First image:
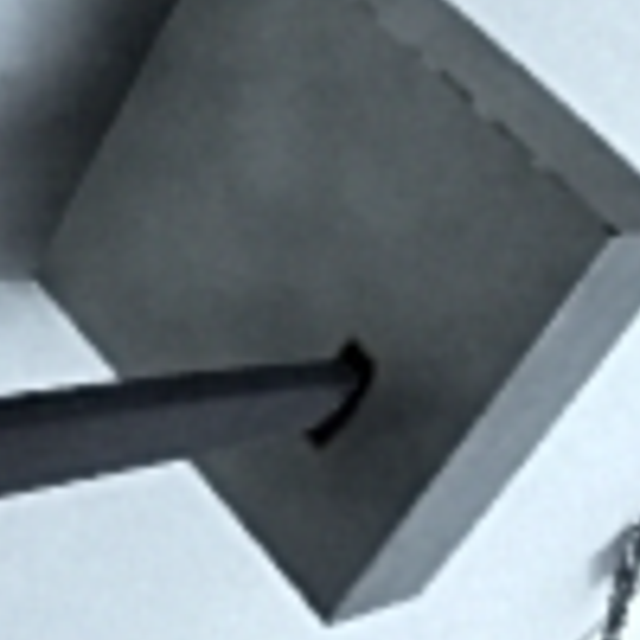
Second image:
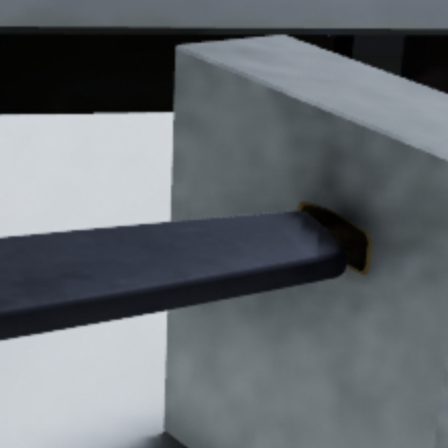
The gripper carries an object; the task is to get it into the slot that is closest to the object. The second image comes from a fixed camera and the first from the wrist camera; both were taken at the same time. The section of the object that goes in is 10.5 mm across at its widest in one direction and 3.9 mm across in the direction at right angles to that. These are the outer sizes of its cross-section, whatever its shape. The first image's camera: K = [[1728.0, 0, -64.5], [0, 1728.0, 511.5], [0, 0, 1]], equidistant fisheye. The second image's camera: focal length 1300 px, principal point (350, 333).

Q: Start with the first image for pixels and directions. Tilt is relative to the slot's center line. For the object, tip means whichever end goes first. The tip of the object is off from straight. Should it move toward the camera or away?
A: toward
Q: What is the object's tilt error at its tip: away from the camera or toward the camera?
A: The tip is off by 5° away from the camera.
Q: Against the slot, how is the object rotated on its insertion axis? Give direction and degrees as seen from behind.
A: Clockwise 14°
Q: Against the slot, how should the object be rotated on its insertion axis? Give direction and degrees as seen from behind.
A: Anticlockwise 14°
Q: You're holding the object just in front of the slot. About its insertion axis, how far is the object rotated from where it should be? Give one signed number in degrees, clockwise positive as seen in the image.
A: +14°
